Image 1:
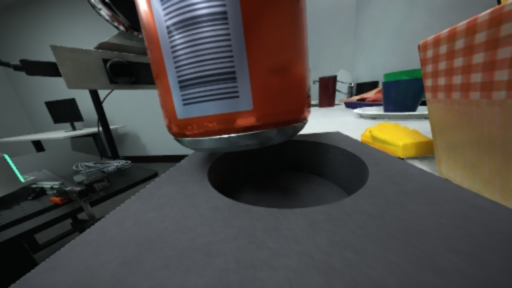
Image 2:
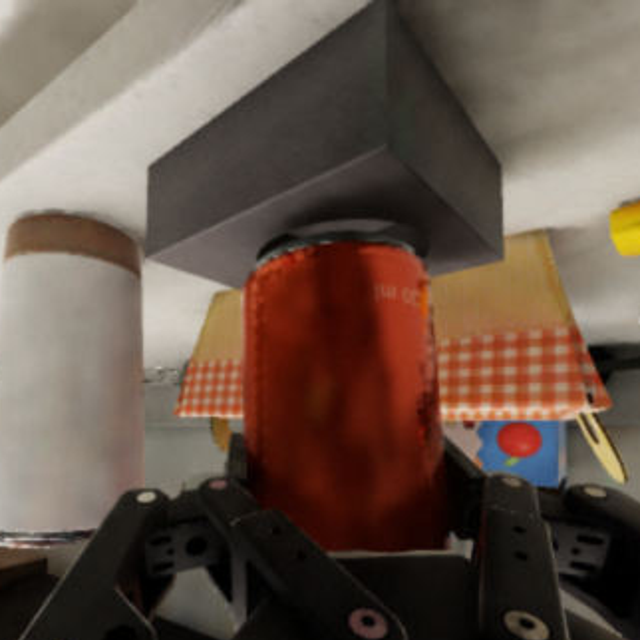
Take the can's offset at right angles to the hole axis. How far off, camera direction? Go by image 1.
8 mm too far from the camera.
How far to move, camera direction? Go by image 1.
8 mm toward the camera.
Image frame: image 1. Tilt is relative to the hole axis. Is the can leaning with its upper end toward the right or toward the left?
Its upper end is leaning toward the left.
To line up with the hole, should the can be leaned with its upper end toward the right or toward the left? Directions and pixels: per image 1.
Its upper end should be leaned toward the right.
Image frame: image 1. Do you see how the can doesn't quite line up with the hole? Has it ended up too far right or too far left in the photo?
It's ended up too far left.
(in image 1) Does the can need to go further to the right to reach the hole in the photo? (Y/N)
Y
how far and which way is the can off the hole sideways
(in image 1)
17 mm left
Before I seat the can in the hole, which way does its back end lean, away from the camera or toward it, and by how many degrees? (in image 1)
Away from the camera, by 4 degrees.
